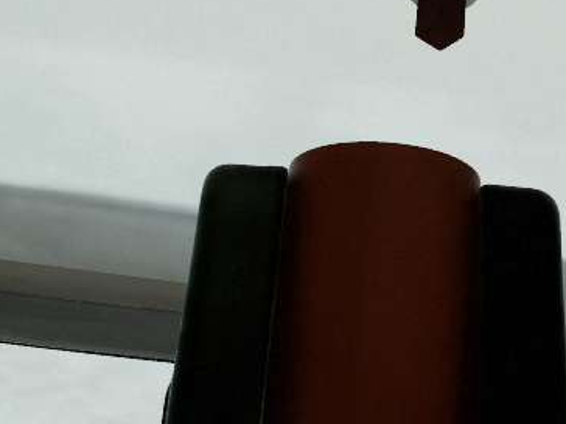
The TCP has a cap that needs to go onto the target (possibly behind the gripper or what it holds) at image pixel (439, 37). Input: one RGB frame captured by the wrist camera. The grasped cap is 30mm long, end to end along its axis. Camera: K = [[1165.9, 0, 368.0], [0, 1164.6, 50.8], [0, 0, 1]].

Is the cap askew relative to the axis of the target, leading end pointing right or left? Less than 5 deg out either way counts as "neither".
neither

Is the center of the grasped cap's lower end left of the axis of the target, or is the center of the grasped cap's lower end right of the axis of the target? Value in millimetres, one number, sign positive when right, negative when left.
-4

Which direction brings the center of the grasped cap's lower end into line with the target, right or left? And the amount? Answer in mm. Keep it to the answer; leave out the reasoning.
right, 4 mm

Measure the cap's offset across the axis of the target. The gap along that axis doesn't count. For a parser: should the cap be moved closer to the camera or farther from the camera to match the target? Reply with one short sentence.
It should be moved closer to the camera.

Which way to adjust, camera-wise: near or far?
Near.

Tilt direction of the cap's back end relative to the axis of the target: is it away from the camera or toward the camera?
away

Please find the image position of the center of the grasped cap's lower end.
(384, 175)

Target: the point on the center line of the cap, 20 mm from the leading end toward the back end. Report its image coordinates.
(369, 393)

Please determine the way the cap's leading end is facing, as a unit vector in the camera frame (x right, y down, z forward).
[0.07, -0.90, 0.43]

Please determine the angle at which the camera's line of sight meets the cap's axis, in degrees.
71 deg

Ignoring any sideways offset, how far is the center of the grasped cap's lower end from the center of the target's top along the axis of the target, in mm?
12 mm

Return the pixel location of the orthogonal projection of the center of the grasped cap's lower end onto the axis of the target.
(432, 139)

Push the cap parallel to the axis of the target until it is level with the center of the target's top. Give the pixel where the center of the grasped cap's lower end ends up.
(394, 75)

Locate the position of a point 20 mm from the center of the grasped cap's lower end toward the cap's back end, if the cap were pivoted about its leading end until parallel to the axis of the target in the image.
(364, 378)
